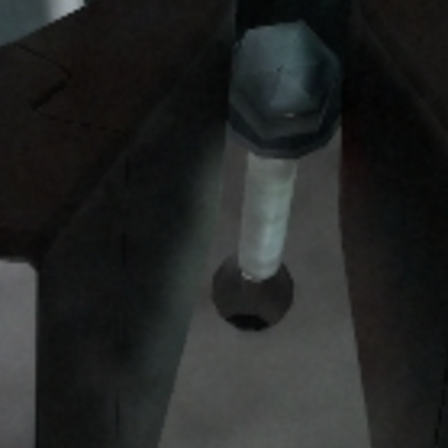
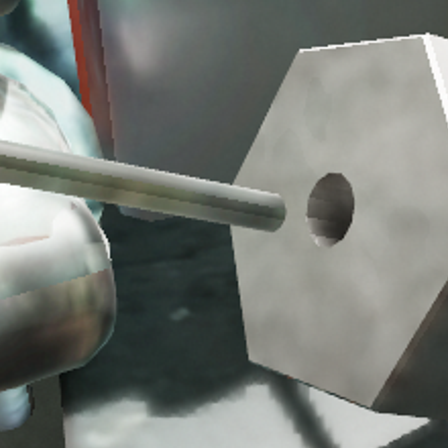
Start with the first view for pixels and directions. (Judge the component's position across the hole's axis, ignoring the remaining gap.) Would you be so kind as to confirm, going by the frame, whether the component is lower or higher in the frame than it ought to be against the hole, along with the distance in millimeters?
Higher, 1.6 mm

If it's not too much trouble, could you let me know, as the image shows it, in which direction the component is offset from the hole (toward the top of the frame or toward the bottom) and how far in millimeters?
Toward the top of the frame, 1.6 mm

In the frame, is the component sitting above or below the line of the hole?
Above
